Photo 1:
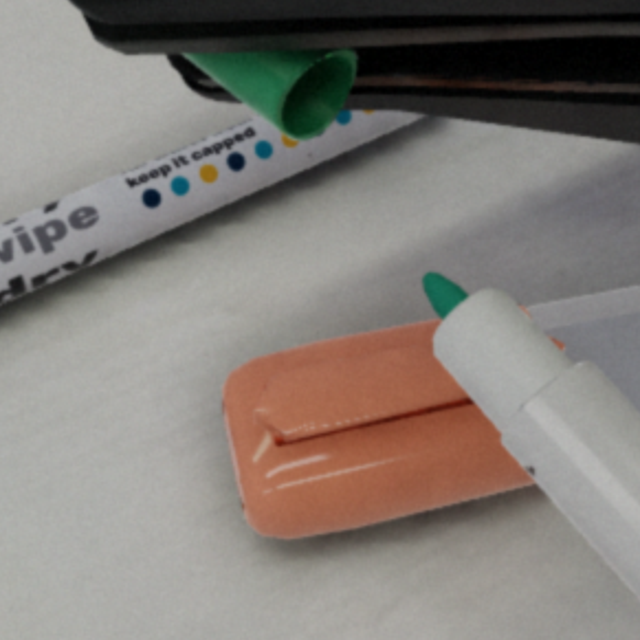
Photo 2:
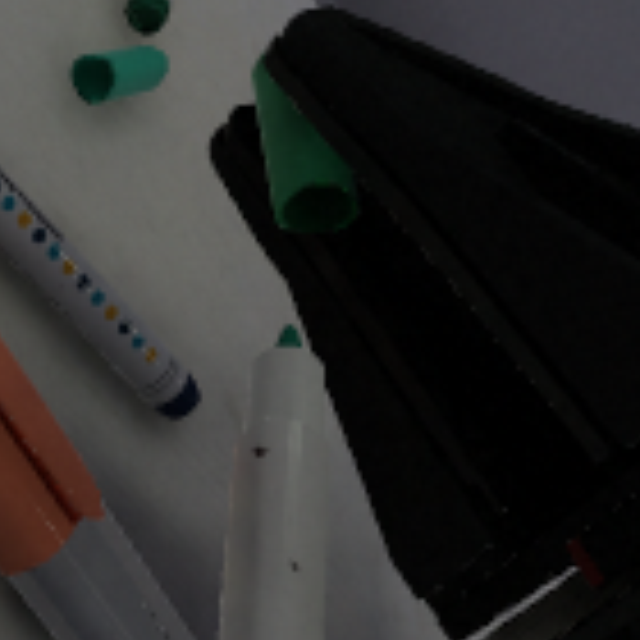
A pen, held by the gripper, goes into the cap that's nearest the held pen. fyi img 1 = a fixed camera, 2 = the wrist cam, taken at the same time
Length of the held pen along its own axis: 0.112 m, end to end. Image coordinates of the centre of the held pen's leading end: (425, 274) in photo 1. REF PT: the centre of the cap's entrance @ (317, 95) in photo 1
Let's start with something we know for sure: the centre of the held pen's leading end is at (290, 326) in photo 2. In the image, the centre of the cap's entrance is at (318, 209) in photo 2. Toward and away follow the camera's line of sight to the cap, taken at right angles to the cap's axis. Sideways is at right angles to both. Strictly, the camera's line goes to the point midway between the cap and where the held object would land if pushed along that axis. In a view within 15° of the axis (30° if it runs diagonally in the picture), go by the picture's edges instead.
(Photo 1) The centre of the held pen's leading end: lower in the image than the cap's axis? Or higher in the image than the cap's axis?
lower
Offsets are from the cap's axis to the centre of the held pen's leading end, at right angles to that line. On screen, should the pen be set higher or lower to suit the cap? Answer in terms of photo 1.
higher
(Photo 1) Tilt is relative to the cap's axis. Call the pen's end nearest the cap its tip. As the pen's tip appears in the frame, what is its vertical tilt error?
Tip tilted up
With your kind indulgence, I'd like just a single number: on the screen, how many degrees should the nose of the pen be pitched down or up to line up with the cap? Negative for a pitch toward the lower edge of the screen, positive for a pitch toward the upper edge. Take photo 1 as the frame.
-9°
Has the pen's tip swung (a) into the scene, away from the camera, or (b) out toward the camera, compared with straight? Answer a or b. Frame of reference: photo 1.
b
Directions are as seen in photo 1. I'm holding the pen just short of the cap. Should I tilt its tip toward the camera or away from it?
Away from the camera.
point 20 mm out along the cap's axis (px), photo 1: (450, 197)
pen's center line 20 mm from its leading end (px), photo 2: (282, 457)
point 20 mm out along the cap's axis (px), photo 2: (338, 319)
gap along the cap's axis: 22.9 mm
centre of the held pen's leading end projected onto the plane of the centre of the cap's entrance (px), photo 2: (269, 197)
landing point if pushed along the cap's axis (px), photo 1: (274, 153)
